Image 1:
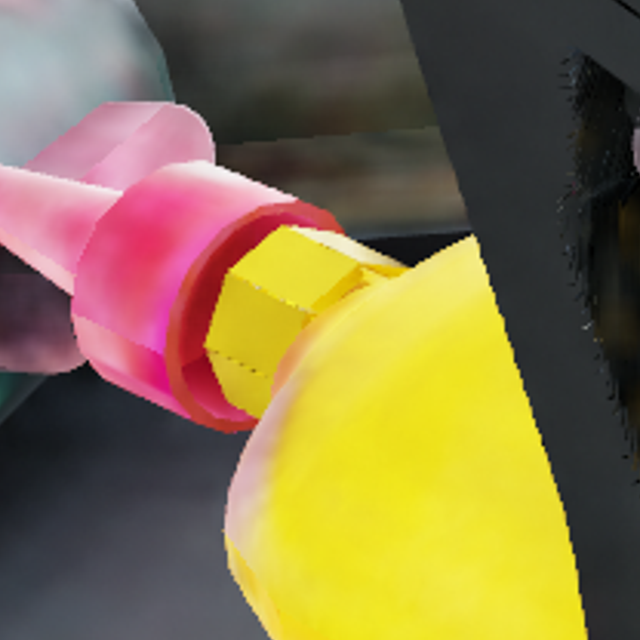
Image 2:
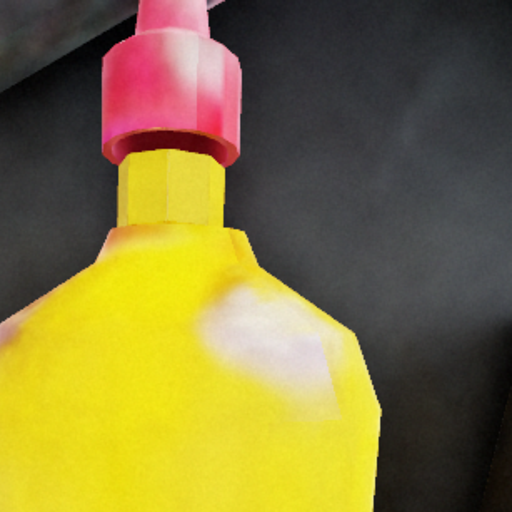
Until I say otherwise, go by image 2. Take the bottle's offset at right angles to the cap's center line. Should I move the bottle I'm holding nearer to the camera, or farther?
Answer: I should move it farther.

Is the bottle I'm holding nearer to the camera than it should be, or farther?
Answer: It's nearer than it should be.

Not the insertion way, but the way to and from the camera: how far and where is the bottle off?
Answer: 0.6 mm too close to the camera
